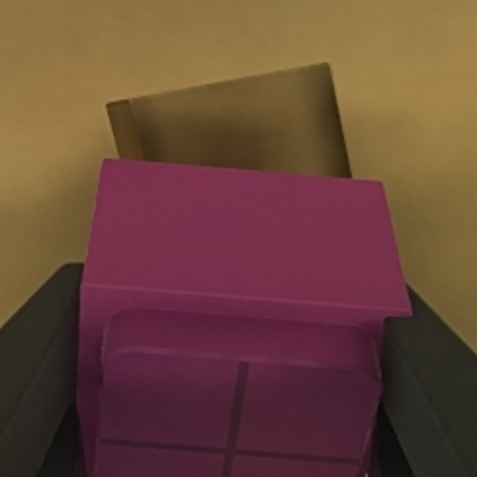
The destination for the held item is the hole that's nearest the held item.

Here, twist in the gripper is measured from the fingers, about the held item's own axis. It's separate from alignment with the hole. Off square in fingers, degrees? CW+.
+6°

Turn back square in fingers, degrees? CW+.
-6°

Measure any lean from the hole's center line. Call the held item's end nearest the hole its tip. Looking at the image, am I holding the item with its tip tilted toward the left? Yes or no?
Yes

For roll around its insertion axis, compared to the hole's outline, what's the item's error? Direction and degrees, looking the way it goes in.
Clockwise 19°

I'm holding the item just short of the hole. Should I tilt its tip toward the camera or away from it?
Away from the camera.

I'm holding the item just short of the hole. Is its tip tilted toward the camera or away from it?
Toward the camera.

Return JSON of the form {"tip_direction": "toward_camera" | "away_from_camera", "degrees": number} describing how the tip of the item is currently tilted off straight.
{"tip_direction": "toward_camera", "degrees": 14}
